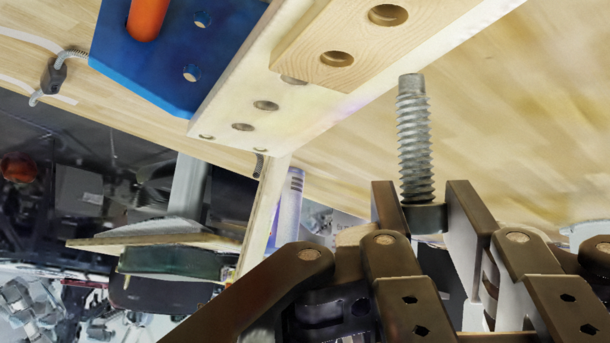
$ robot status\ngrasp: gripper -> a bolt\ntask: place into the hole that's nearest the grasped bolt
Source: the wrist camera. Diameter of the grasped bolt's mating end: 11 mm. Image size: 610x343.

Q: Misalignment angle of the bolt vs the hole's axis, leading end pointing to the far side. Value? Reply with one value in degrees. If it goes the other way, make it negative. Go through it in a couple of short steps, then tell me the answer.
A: If it were straight, the bolt would be seen about 63° from end-on
It's seen about 79° from end-on
Its rear end leans 79 - 63 = 16° to the far side, so its leading end points to the near side
So: -16
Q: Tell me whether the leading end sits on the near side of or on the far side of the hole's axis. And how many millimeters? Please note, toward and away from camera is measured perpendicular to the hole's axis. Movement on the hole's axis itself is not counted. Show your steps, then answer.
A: Leading end at (411, 74), hole at (387, 16)
Gap along the axis ≈ 20.8 mm
Pushed straight in, it lands at (414, 18)
Its miss has a component of 2.1 px to the far side
Scale that way ≈ 1.7 px/mm
Offset = 2.1 / 1.7 = 1.2 mm
So: far side, 1.2 mm
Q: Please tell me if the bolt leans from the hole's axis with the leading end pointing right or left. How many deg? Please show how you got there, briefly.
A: Leading end at (411, 74)
50 mm back along its center line: (419, 229)
If it were straight, that would be at (402, 226)
The difference has a component of 19.2 px right
At about 3.3 px/mm, that's 19.2 / 3.3 = 5.8 mm
Its rear end leans asin(5.8 / 50) = 7° that way, so its leading end points left
So: left, 7°
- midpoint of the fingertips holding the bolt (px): (418, 208)
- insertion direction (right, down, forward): [0.11, -0.95, 0.28]
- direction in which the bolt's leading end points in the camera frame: [-0.05, -1.00, 0.02]
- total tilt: 18°
